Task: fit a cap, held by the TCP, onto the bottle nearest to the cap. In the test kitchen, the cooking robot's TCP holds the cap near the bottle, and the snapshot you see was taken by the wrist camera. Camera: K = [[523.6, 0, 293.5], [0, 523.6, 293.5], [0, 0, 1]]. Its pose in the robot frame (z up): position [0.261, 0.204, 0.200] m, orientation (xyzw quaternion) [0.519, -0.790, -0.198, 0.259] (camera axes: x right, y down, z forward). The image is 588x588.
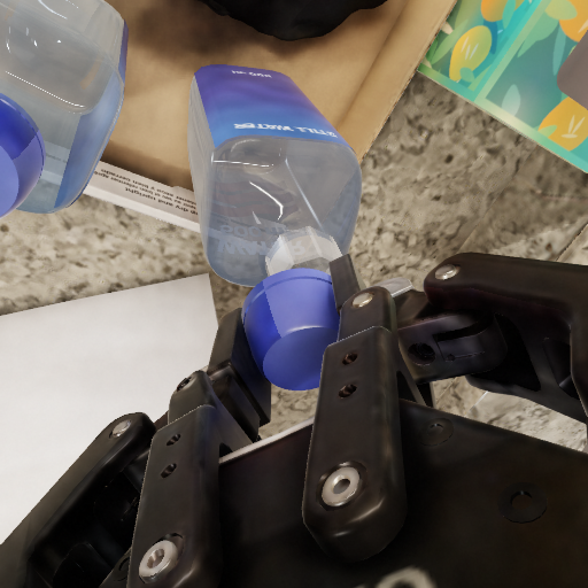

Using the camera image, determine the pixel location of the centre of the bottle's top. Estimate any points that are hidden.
[313, 287]

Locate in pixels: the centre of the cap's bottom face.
[293, 307]

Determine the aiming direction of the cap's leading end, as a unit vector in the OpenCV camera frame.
[-0.19, -0.64, 0.74]

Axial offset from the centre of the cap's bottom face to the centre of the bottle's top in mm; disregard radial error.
10.6 mm

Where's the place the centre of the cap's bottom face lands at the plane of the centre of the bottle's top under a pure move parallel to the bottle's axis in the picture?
[286, 287]

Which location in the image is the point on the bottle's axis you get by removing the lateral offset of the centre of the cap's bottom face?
[321, 307]

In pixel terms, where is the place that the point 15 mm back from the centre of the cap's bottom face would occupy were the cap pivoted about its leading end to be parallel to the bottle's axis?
[304, 340]

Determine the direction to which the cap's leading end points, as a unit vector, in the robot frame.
[0.07, -0.04, -1.00]

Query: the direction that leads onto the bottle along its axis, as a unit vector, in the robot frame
[0.00, 0.00, -1.00]

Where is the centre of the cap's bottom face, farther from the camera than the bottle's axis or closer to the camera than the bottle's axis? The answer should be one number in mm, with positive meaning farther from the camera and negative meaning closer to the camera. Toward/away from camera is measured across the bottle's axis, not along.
-3.7

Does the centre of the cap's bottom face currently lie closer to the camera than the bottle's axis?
Yes

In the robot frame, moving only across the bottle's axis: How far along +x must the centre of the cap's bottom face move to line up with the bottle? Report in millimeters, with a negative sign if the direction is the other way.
-4.0

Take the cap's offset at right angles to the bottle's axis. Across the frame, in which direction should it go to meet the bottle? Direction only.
right

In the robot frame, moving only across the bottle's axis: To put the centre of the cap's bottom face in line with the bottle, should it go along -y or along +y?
-y

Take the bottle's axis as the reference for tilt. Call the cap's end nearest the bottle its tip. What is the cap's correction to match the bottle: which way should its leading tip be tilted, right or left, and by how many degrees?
Left, 2 degrees

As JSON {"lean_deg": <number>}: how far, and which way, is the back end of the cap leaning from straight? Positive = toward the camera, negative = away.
{"lean_deg": -4}

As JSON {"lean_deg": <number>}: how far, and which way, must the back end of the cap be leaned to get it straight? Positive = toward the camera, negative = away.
{"lean_deg": 4}

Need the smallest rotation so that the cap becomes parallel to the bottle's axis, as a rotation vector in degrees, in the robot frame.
[2, 4, 0]

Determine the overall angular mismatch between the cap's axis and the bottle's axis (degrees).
5
